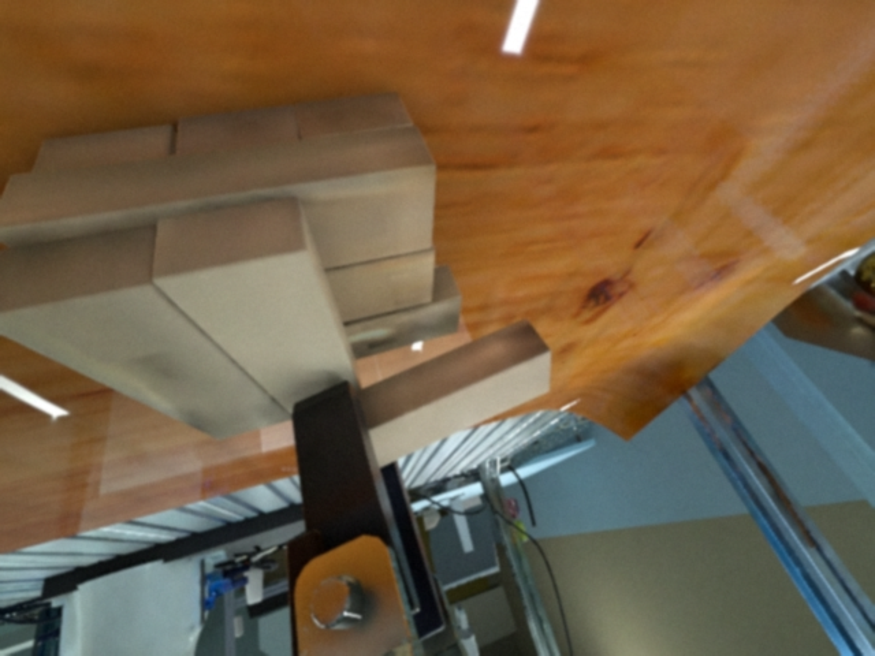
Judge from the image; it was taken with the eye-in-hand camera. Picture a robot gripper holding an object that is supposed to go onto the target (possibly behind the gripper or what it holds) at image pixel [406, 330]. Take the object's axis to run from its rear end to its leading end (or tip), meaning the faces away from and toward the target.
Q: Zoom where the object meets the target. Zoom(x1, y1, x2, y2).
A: zoom(290, 210, 660, 580)
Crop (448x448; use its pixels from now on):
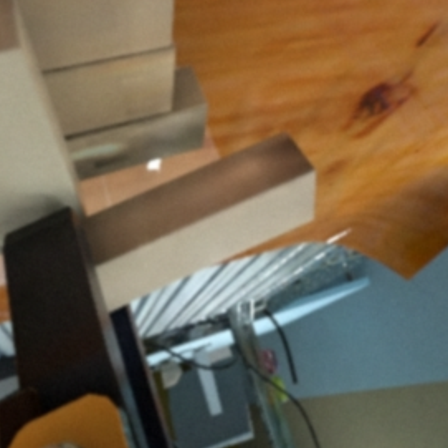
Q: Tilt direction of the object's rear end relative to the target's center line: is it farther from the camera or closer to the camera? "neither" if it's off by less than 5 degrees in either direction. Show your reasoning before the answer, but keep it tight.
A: Leading end at (163, 211)
10 mm back along its center line: (176, 241)
If it were straight, that would be at (174, 245)
The difference has a component of 2.6 px closer to the camera
At about 1.07 px/mm, that's 2.6 / 1.07 = 2.4 mm
Its rear end leans asin(2.4 / 10) = 14° that way, so its leading end points farther from the camera
Final answer: closer
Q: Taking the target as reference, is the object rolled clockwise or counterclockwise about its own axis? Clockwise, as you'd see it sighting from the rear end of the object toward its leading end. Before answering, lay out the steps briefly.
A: Across its leading end, its midline runs from (34, 267) to (287, 157)
Matched to the target, that would run from (26, 257) to (286, 169)
So it's rolled about 9° counterclockwise
Final answer: counterclockwise
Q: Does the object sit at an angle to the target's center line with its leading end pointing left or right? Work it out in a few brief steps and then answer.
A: Leading end at (163, 211)
10 mm back along its center line: (176, 241)
If it were straight, that would be at (174, 245)
The difference has a component of 2.5 px right
At about 3.85 px/mm, that's 2.5 / 3.85 = 0.6 mm
Its rear end leans asin(0.6 / 10) = 3° that way, so its leading end points left
Final answer: left
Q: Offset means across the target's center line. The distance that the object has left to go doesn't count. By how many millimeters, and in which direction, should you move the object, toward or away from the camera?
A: 4.1 mm toward the camera
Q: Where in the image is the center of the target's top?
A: (141, 145)
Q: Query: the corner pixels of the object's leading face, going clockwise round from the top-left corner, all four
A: (12, 247), (286, 129), (288, 181), (54, 284)
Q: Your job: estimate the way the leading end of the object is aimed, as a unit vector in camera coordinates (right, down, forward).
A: [-0.34, -0.67, 0.66]
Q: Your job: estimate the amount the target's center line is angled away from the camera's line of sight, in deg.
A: 61 degrees
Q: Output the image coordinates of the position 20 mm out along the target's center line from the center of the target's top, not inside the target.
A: (161, 208)
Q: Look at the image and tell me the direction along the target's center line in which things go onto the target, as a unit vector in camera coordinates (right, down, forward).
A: [-0.30, -0.83, 0.47]
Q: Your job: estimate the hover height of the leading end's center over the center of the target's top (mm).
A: 19.3 mm
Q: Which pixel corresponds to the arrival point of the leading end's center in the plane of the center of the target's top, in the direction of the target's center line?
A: (145, 151)
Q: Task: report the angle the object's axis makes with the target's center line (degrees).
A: 14 degrees
